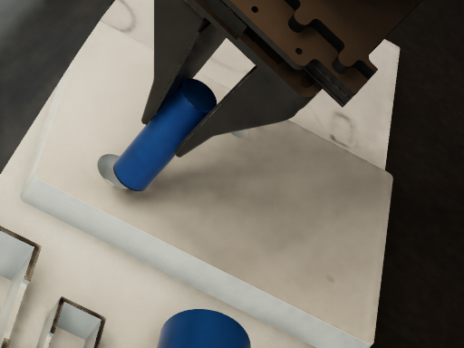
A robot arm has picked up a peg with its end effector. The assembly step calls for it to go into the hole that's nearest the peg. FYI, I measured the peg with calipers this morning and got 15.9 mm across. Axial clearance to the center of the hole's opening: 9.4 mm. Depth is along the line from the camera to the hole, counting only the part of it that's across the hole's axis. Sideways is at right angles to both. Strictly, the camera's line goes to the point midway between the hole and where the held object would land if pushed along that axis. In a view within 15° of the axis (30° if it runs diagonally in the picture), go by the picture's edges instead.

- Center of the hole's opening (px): (117,171)
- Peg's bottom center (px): (130,175)
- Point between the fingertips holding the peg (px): (168,129)
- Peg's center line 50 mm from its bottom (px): (198,94)
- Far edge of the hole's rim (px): (126,159)
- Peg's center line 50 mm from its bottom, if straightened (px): (191,90)
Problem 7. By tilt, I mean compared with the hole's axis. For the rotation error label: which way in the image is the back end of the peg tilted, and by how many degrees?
Right, 4°
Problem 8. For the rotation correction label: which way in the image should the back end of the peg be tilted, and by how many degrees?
Left, 4°
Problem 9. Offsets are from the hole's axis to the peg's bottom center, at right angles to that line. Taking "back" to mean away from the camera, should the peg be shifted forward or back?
back
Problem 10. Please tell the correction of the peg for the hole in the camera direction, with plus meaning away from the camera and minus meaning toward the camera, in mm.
+8.7 mm
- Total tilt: 4°
